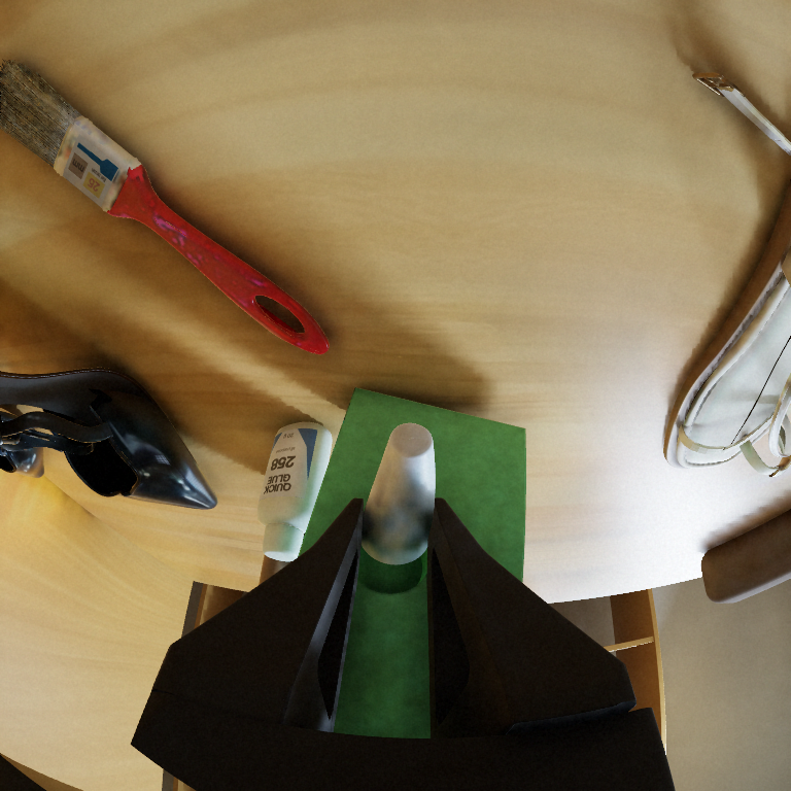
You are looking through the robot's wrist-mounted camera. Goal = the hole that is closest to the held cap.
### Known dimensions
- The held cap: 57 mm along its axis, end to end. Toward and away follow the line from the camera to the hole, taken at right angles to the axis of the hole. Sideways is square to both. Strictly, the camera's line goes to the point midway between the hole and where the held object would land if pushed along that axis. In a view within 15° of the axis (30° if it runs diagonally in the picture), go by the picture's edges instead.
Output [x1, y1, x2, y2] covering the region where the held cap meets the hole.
[230, 400, 500, 670]
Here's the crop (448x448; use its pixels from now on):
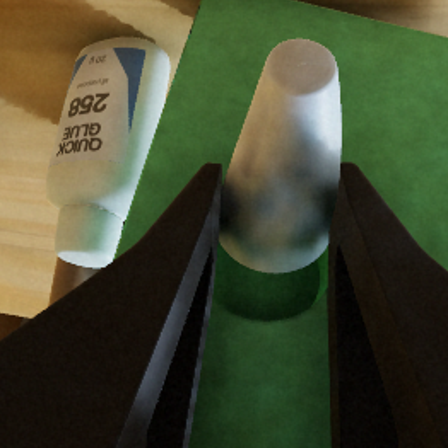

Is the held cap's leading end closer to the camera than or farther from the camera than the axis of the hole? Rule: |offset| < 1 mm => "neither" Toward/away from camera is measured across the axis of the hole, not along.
farther

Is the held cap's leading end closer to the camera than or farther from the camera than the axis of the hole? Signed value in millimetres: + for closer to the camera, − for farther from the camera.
-4.5

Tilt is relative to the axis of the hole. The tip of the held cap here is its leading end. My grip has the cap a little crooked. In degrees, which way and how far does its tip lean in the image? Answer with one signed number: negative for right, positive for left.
-4°

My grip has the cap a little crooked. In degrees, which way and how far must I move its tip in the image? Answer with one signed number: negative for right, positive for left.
4°
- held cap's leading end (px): [273, 222]
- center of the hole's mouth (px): [264, 257]
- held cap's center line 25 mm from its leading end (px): [282, 170]
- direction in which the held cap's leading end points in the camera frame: [-0.07, 0.65, 0.76]
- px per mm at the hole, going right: 4.8
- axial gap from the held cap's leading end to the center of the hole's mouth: 9.7 mm
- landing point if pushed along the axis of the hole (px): [267, 237]
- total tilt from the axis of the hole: 4°
